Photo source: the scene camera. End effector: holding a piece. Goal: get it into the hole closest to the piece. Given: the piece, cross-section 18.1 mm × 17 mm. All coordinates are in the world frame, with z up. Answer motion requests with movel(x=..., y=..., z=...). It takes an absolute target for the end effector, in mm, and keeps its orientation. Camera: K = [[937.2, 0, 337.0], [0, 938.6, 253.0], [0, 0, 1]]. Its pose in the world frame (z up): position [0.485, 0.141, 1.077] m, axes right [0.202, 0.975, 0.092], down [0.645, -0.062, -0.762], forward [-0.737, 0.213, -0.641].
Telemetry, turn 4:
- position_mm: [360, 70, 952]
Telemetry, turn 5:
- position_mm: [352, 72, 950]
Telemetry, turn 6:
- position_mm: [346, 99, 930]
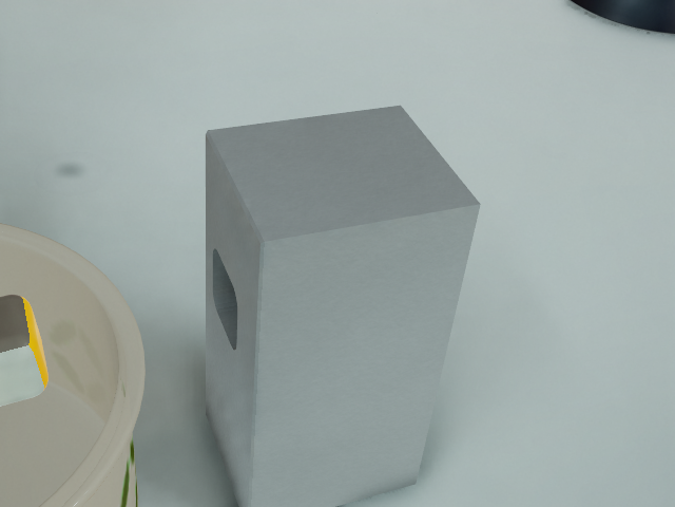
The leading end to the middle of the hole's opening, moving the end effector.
movel(x=337, y=138, z=929)

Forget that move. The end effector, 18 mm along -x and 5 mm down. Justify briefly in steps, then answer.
Now at [346, 99, 930]
Move by [-18, 0, -5]
x: 346 - 18 = 328
y: 99 + 0 = 99
z: 930 - 5 = 925
=> movel(x=328, y=99, z=925)
